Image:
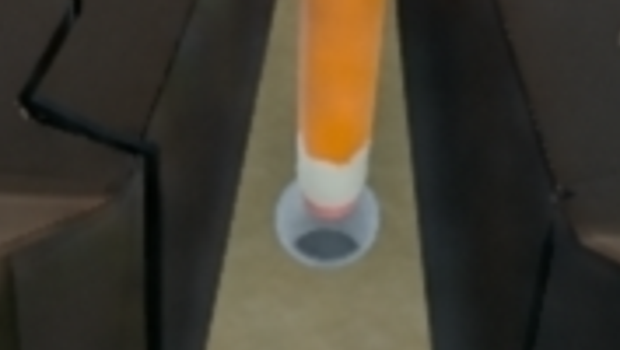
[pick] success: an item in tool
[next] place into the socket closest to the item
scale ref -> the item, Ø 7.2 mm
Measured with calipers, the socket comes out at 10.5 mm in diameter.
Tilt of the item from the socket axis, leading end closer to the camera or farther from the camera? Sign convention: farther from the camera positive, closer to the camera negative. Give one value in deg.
4
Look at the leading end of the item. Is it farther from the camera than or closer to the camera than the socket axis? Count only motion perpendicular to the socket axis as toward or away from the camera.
closer
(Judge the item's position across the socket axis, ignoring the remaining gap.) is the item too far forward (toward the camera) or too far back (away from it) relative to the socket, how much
too far forward, 1.7 mm
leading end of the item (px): [330, 192]
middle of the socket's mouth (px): [327, 217]
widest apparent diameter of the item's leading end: 57 px
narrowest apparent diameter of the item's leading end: 55 px
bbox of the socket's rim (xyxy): [280, 174, 373, 261]
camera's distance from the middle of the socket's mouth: 22.3 cm
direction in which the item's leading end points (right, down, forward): [-0.07, 0.47, 0.88]
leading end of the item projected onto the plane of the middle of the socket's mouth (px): [328, 232]
